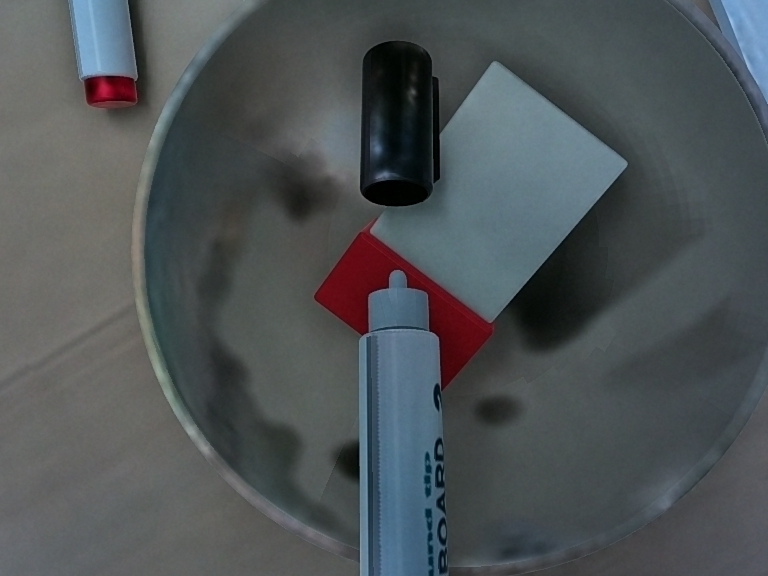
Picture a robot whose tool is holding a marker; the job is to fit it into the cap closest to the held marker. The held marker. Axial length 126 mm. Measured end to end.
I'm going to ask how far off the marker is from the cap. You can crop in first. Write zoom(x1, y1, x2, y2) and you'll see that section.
zoom(230, 60, 650, 480)
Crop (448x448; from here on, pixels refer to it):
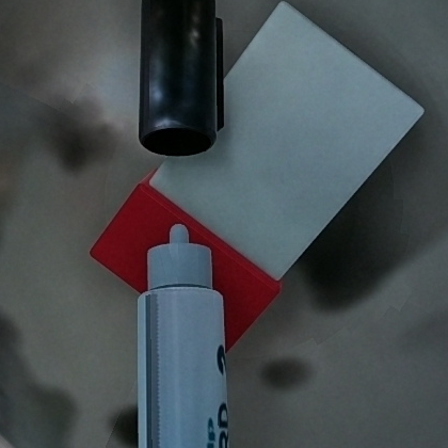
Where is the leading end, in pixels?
[178, 224]
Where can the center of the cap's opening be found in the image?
[177, 143]
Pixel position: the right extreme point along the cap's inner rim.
[211, 143]
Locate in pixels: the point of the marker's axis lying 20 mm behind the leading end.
[181, 334]
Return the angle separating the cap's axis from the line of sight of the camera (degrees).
67
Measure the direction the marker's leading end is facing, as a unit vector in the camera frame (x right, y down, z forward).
[-0.02, -0.96, 0.29]
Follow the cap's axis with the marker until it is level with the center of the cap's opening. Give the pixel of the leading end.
[179, 139]
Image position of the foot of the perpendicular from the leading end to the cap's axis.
[177, 227]
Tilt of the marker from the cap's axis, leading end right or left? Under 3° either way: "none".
none
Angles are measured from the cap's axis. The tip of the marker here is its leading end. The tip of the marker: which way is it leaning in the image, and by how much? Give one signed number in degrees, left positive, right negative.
2°
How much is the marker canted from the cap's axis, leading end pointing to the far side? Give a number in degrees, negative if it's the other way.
1
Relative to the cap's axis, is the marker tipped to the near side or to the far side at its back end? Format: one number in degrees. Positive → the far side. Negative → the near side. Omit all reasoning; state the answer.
-1
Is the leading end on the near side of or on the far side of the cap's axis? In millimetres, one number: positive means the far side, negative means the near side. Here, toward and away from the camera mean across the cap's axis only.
-1.8
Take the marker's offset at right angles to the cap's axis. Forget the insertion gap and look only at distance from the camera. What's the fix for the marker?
Move it away from the camera.
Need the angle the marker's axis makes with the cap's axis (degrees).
2
